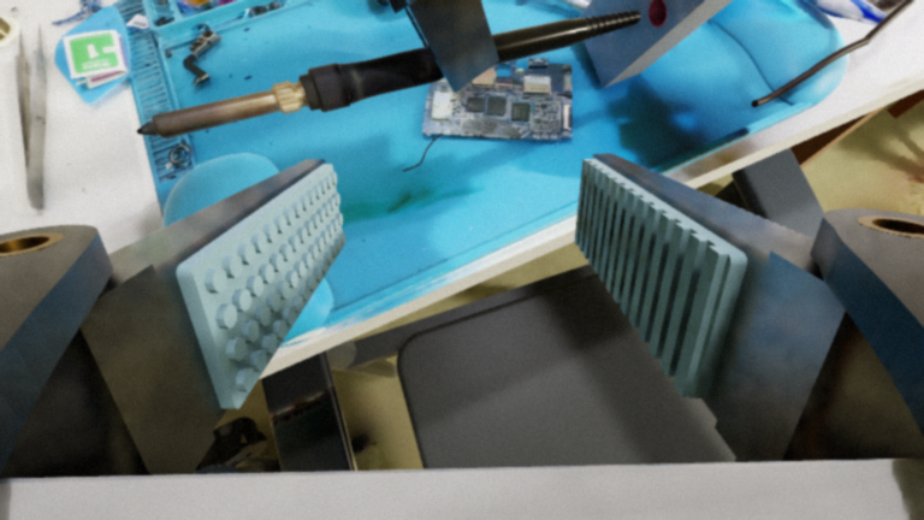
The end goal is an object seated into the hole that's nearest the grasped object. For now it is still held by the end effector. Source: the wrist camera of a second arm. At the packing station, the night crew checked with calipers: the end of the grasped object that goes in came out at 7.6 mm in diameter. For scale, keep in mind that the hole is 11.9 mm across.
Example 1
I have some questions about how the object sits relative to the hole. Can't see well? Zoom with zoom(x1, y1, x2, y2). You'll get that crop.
zoom(560, 0, 690, 130)
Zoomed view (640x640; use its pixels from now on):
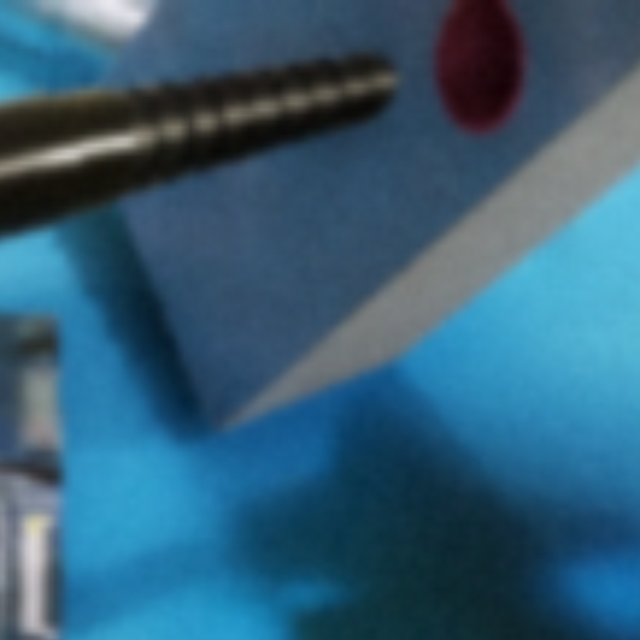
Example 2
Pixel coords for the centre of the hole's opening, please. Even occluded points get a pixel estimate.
(478, 63)
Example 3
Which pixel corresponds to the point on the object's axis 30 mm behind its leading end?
(147, 137)
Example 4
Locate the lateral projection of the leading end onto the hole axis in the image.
(426, 84)
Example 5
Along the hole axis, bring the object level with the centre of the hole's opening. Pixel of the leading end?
(430, 64)
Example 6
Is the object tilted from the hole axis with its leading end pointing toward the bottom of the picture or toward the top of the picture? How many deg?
Down, 6 degrees
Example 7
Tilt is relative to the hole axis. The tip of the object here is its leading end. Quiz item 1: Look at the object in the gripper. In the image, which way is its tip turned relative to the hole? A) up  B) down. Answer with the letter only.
B
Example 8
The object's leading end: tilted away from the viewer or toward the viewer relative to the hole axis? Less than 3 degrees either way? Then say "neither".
Away
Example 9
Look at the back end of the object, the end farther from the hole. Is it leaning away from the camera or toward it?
Toward it
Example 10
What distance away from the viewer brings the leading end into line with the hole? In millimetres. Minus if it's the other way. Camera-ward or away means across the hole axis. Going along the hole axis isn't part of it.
-6.9
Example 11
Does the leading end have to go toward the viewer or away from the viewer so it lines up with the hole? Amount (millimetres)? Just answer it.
Toward, 6.9 mm
